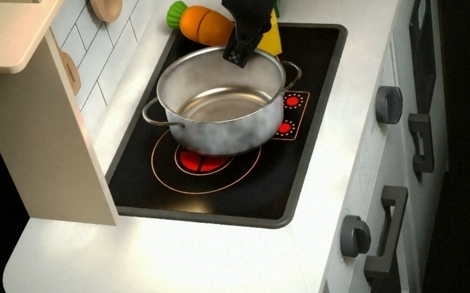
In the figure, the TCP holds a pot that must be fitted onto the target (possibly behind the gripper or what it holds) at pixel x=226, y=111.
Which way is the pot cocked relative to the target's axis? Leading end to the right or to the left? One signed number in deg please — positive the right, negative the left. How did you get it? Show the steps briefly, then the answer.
Leading end at (227, 124)
50 mm back along its center line: (221, 83)
If it were straight, that would be at (217, 87)
The difference has a component of 4.6 px to the right
At about 1.06 px/mm, that's 4.6 / 1.06 = 4.3 mm
Its upper end leans asin(4.3 / 50) = 5° that way, so its leading end points to the left
So: -5

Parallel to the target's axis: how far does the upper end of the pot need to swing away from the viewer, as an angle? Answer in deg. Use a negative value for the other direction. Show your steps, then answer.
Leading end at (227, 124)
50 mm back along its center line: (221, 83)
If it were straight, that would be at (217, 87)
The difference has a component of 2.9 px away from the viewer
At about 0.7 px/mm, that's 2.9 / 0.7 = 4.1 mm
Its upper end leans asin(4.1 / 50) = 5° that way, so its leading end points toward the viewer
So: -5

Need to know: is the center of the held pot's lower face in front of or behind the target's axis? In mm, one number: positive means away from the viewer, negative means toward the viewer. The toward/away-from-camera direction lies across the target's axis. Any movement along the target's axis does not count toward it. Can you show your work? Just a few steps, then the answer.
Leading end at (227, 124), target at (226, 111)
Gap along the axis ≈ 10.3 mm
Pushed straight on, it lands at (229, 132)
Its miss has a component of 20.6 px toward the viewer
Scale that way ≈ 0.69 px/mm
Offset = 20.6 / 0.69 = 29.9 mm
So: -29.9

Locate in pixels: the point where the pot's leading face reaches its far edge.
(219, 95)

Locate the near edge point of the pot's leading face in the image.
(236, 155)

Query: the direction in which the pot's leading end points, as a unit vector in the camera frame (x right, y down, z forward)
[0.12, 0.77, 0.63]

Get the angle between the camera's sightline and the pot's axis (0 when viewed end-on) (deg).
52°

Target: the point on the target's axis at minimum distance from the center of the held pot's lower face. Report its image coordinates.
(224, 104)
